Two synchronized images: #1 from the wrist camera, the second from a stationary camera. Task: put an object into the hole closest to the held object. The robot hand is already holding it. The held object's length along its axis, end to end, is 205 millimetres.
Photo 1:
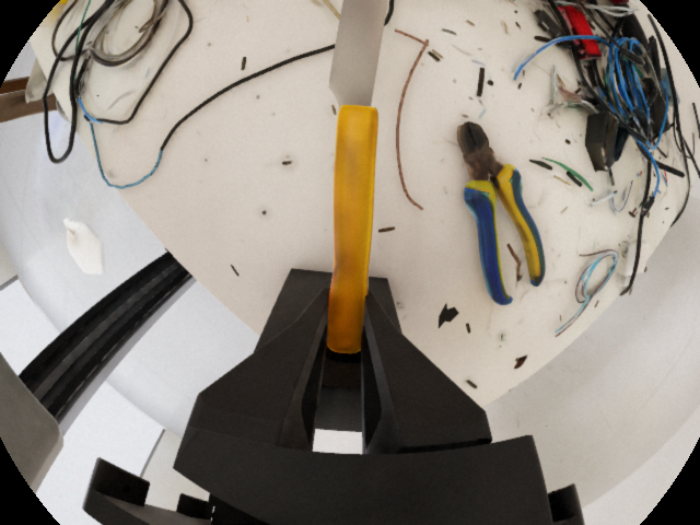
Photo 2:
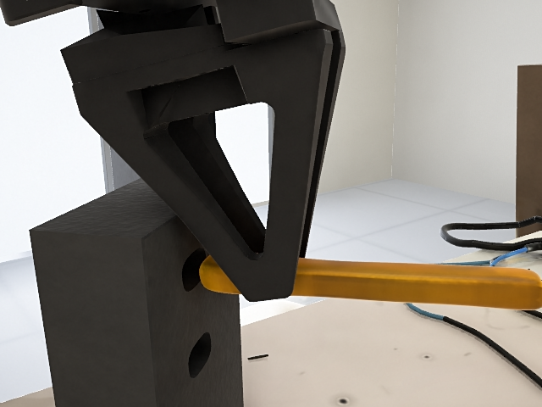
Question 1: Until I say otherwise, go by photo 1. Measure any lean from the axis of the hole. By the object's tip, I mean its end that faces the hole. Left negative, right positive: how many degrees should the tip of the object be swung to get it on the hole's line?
-3°
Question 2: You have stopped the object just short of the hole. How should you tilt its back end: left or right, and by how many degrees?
Right, 3°
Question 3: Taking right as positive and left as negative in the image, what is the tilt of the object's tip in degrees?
3°
